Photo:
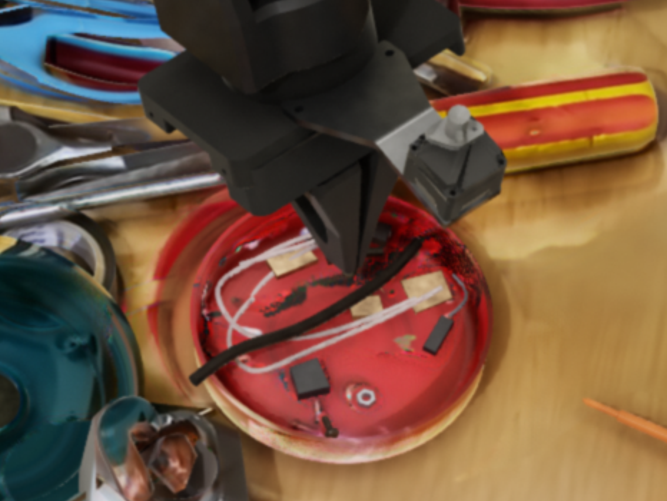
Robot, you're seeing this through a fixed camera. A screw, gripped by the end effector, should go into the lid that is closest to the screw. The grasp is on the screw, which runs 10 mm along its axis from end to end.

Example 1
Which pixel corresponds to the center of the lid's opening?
[341, 314]

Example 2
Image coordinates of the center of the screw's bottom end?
[349, 273]

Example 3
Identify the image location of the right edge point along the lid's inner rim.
[488, 323]

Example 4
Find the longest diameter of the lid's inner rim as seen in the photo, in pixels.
293 px

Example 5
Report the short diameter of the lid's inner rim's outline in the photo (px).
243 px

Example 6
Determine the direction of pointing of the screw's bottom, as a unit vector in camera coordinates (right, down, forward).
[0.03, 0.55, 0.83]

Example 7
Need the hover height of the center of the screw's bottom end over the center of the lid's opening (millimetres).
3.0 mm

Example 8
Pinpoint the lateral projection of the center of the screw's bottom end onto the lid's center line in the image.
[341, 309]

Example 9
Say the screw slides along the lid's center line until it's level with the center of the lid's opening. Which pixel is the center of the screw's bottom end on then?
[349, 278]

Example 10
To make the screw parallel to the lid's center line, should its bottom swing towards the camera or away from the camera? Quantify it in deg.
Can't tell exactly from this view: somewhere between 13° towards and 29° away. I'd look again from closer, or from another side.

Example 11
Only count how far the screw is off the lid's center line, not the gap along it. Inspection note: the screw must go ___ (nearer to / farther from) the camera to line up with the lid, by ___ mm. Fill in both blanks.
Nearer to, 16.1 mm

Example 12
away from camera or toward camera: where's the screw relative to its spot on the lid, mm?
away from camera, 16.1 mm

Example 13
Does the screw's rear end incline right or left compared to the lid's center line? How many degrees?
Hard to tell from this view: probably between 11° left and 31° right. I'd look again from closer, or from another side.
